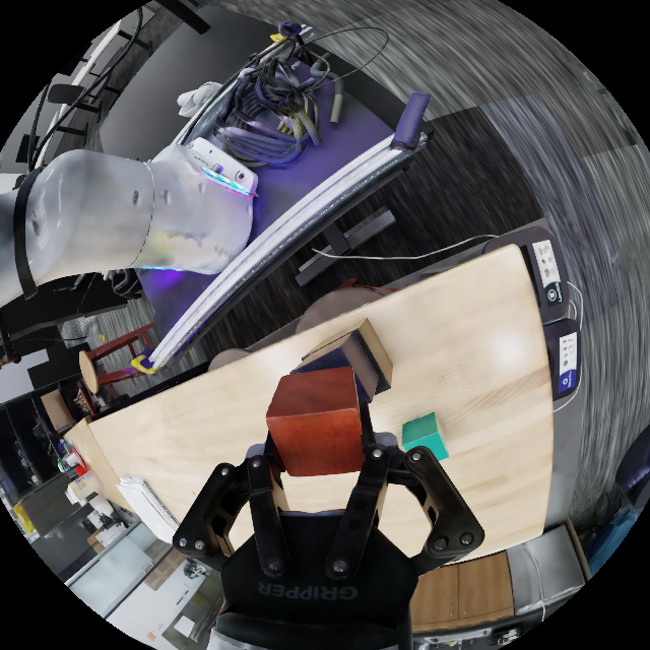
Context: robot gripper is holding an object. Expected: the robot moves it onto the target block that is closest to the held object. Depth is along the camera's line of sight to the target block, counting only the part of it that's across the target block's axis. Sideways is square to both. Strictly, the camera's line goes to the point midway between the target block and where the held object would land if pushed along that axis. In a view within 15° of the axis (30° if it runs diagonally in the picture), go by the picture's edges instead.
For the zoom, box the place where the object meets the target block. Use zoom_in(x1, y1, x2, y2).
zoom_in(230, 310, 390, 470)
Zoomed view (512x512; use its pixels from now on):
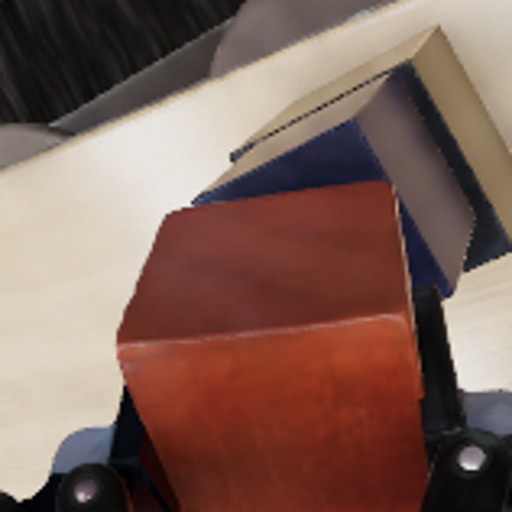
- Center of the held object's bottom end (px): (299, 289)
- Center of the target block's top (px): (318, 250)
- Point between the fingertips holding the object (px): (294, 323)
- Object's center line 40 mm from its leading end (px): (288, 408)
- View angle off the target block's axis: 29.9°
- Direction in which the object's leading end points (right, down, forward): [0.04, -0.29, 0.95]
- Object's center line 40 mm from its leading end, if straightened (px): (235, 385)
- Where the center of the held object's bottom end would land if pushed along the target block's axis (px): (317, 262)
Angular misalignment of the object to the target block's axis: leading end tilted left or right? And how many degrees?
Left, 15.3°
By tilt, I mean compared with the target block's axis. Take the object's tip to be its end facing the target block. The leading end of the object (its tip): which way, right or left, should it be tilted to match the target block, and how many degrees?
Right, 15.3°
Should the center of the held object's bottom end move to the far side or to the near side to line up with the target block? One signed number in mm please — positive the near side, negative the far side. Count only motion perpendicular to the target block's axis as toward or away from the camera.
3
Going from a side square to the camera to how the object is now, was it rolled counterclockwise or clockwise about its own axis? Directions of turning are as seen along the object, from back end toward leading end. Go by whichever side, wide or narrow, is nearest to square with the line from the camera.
Counterclockwise
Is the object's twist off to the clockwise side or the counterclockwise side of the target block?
clockwise
